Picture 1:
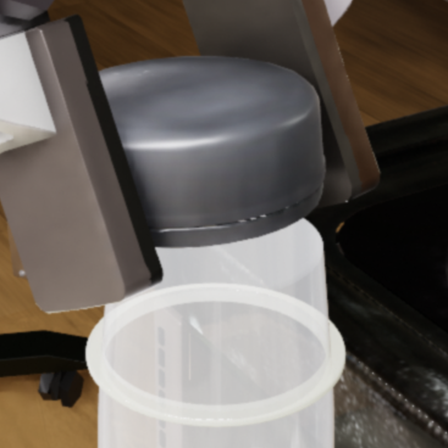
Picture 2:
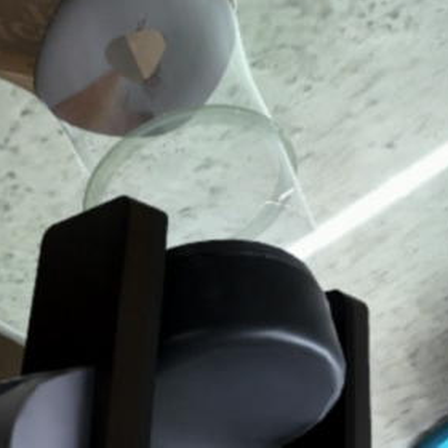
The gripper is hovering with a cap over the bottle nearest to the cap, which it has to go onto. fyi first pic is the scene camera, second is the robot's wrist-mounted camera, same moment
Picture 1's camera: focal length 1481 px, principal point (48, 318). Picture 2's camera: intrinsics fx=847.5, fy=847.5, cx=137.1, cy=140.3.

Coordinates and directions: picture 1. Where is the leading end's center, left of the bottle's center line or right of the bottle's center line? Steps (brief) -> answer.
Leading end at (186, 196), bottle at (215, 241)
Gap along the axis ≈ 3.9 mm
Pushed straight on, it lands at (186, 219)
Its miss has a component of 29.3 px left
Scale that way ≈ 6.86 px/mm
Offset = 29.3 / 6.86 = 4.3 mm
Answer: left
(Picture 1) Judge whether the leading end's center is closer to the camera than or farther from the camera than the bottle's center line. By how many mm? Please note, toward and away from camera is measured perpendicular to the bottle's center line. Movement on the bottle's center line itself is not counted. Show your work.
Picture 1: leading end at (186, 196), bottle at (215, 241)
Picture 2: leading end at (198, 319), bottle at (231, 273)
Let g be the gap along the axis, d the offset away from picture 1's camera, and s the offset to the right in picture 1
s ≈ -4.3 mm
In picture 1 it looks 6.7 mm out along the axis: 0.88 g + 0.48 d + 0.01 s = 6.7
In picture 2 it looks -7.8 mm across the axis (right is positive): -0.97 d + 0.23 s = -7.8
Solving: g = 3.8 mm, d = 7.0 mm
Answer: 7.0 mm farther
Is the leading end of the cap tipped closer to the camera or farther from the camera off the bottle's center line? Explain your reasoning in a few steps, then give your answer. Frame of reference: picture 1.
If it were straight, the cap would be seen about 63° from end-on
It's seen about 68° from end-on
Its back end leans 68 - 63 = 5° farther from the camera, so its leading end points closer to the camera
Answer: closer
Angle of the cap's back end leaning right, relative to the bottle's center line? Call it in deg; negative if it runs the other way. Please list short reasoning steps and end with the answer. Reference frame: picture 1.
Leading end at (186, 196)
10 mm back along its center line: (183, 131)
If it were straight, that would be at (185, 134)
The difference has a component of 1.9 px left
At about 6.97 px/mm, that's 1.9 / 6.97 = 0.3 mm
Its back end leans asin(0.3 / 10) = 2° that way, so its leading end points right
Answer: -2
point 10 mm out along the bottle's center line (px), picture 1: (215, 179)
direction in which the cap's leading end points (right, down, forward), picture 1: [0.08, 0.90, 0.44]
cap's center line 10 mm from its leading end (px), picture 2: (212, 374)
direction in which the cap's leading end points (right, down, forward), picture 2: [-0.16, -0.67, 0.72]
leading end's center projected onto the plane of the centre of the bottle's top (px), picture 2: (191, 300)
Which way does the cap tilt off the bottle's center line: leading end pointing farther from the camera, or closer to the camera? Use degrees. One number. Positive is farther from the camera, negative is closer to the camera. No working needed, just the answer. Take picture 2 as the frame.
-1
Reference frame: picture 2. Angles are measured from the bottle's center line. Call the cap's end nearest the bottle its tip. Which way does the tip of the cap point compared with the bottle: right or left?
Right
